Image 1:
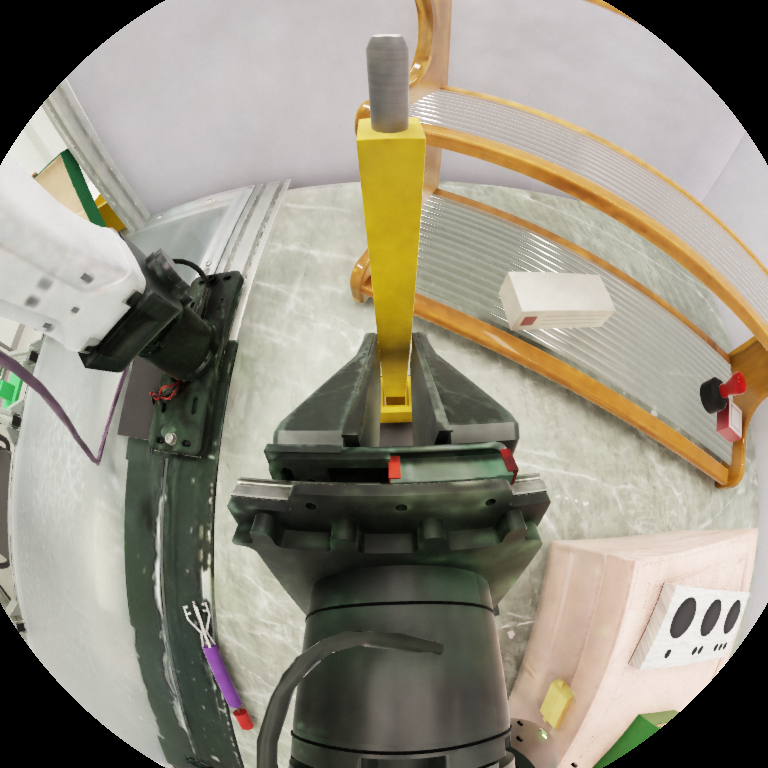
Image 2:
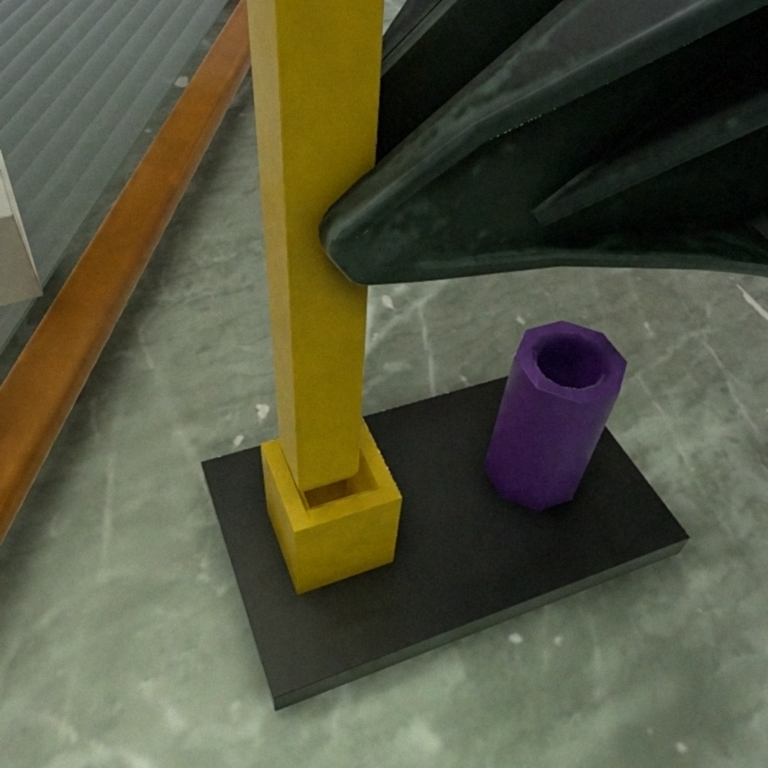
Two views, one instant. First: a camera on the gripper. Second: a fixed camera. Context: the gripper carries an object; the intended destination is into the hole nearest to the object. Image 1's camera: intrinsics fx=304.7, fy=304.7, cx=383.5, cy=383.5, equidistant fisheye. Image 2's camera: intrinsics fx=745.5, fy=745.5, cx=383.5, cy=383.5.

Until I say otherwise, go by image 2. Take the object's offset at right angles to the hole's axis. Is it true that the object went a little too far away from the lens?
No

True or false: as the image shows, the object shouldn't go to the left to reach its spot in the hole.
True
